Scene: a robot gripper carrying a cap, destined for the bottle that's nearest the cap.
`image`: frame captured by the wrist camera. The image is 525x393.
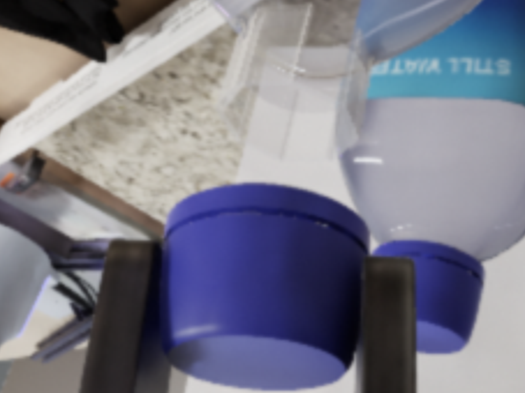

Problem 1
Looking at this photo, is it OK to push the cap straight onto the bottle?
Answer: Not yet. Swing the cap's rear end 8 degrees left, pivoting on its leading end. Move the cap 1.1 mm left and 5.2 mm to the far side. Then guide it straight on.
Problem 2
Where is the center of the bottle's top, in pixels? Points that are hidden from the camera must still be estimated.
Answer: [287, 124]
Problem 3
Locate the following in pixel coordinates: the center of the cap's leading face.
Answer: [268, 229]
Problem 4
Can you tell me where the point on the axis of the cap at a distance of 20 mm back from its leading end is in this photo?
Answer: [257, 355]
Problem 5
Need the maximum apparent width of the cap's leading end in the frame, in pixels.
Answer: 204 px
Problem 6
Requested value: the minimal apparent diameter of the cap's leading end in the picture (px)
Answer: 92 px
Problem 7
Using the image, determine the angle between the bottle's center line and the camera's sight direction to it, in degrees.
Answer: 56 degrees
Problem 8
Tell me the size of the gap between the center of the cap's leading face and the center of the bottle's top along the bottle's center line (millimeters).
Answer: 23.6 mm
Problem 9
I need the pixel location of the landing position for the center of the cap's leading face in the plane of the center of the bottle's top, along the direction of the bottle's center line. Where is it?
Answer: [297, 109]
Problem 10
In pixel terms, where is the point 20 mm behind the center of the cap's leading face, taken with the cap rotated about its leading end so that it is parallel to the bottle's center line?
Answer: [238, 353]
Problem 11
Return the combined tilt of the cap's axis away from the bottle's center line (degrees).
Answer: 8 degrees
